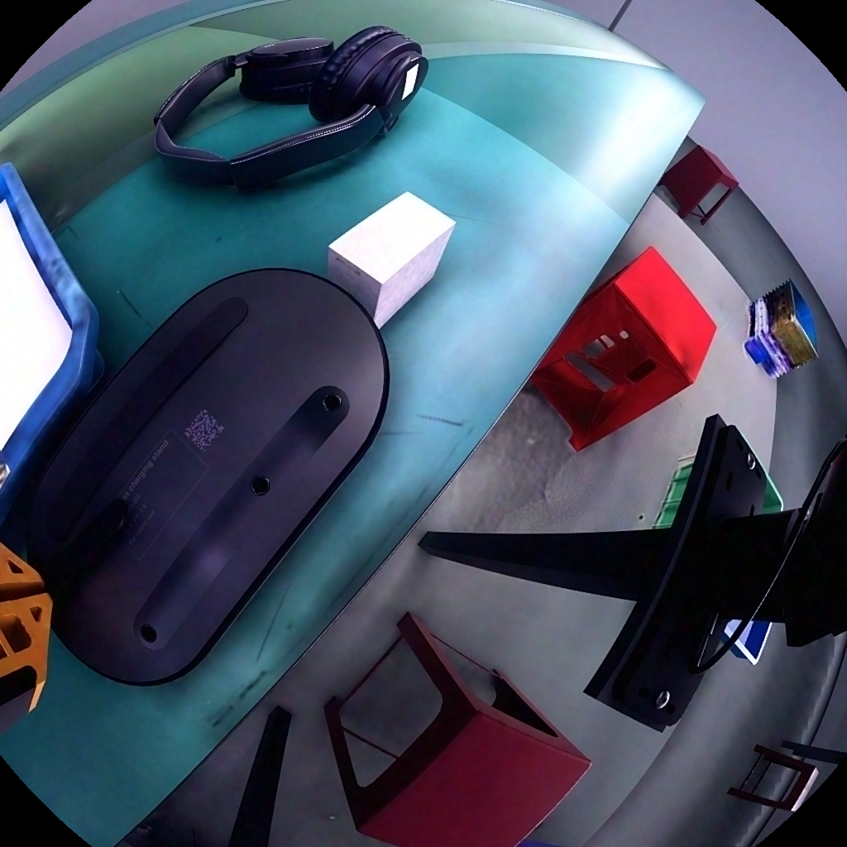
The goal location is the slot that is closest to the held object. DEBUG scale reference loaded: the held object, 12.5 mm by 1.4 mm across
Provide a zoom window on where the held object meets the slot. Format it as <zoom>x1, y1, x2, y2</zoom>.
<zoom>70, 220, 570, 720</zoom>
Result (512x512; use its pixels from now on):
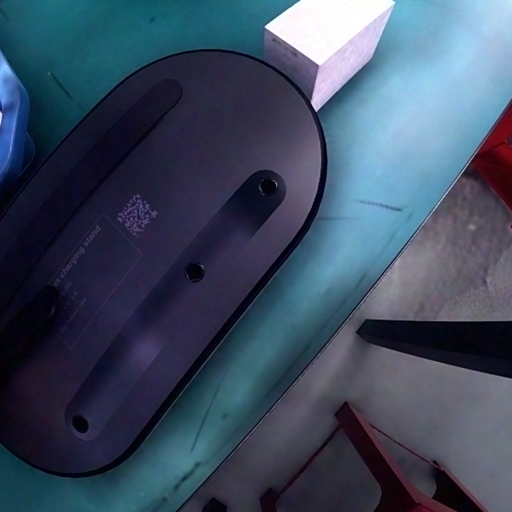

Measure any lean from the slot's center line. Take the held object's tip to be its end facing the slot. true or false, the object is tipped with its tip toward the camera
true

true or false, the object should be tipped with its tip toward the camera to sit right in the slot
false
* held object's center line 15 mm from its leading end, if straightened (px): (33, 325)

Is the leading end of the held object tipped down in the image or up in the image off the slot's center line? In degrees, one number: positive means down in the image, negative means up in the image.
9

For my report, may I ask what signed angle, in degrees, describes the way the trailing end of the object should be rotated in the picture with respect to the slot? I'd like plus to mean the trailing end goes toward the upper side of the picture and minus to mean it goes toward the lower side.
-9°
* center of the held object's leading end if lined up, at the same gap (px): (55, 290)

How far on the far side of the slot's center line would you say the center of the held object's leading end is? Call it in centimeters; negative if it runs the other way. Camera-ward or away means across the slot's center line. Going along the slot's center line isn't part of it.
-0.03

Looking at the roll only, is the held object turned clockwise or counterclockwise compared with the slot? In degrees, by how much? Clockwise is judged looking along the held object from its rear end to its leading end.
28 degrees counterclockwise
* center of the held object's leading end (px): (56, 291)
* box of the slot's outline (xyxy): [271, 36, 298, 58]
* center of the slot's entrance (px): (284, 47)
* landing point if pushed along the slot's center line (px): (285, 48)
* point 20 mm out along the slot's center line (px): (246, 79)
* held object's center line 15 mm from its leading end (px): (29, 319)
